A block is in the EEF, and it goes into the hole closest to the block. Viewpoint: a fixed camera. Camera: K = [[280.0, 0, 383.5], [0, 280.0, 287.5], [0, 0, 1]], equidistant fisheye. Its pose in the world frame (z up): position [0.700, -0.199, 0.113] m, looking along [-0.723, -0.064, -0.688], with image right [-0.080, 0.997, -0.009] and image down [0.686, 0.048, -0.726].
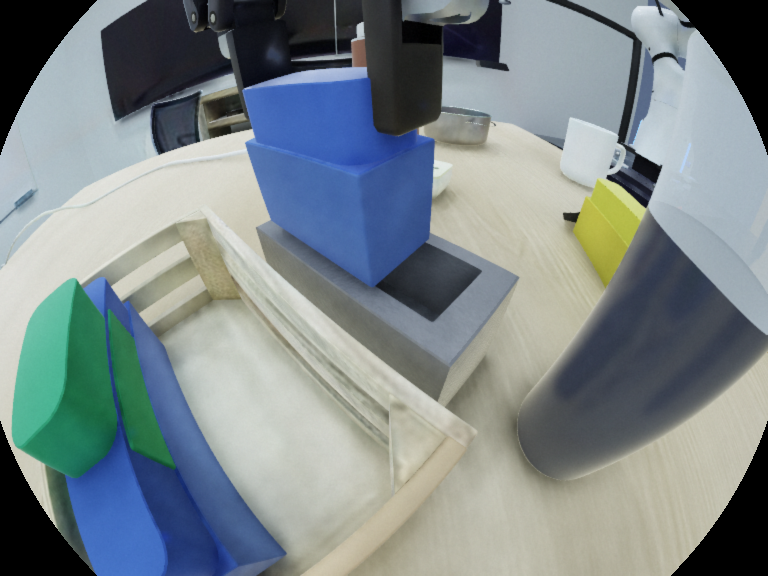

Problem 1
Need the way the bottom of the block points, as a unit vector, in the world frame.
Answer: [-0.12, 0.04, -0.99]
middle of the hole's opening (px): (388, 253)
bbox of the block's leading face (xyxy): [270, 188, 430, 288]

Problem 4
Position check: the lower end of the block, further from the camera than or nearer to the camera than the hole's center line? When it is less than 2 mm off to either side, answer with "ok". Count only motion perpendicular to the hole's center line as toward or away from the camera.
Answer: further

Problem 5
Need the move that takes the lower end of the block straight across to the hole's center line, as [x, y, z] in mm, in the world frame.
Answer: [8.9, 19.0, 0.0]

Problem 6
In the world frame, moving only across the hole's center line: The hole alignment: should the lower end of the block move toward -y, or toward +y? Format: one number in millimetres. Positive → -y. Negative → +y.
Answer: -19.0

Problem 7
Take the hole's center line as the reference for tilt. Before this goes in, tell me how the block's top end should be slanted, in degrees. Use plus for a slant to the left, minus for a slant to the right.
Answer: -3°
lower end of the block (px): (341, 226)
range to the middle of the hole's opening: 10.5 cm
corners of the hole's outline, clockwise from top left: (305, 241), (360, 212), (483, 270), (432, 322)

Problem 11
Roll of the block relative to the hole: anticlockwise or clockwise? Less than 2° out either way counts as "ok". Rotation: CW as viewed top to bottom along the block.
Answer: ok

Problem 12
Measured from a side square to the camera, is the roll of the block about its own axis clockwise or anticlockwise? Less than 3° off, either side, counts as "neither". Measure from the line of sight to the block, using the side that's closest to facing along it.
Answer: anticlockwise

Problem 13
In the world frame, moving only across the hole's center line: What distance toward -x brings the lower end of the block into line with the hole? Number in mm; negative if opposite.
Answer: -8.9
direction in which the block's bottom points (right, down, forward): [0.05, 0.64, 0.76]
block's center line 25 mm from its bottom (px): (330, 169)

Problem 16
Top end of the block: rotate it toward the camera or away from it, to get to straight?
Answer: Away

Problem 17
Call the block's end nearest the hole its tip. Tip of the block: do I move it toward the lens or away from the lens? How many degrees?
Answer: Toward the lens, 6°
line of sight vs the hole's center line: 54°
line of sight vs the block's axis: 54°
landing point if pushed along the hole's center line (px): (342, 239)
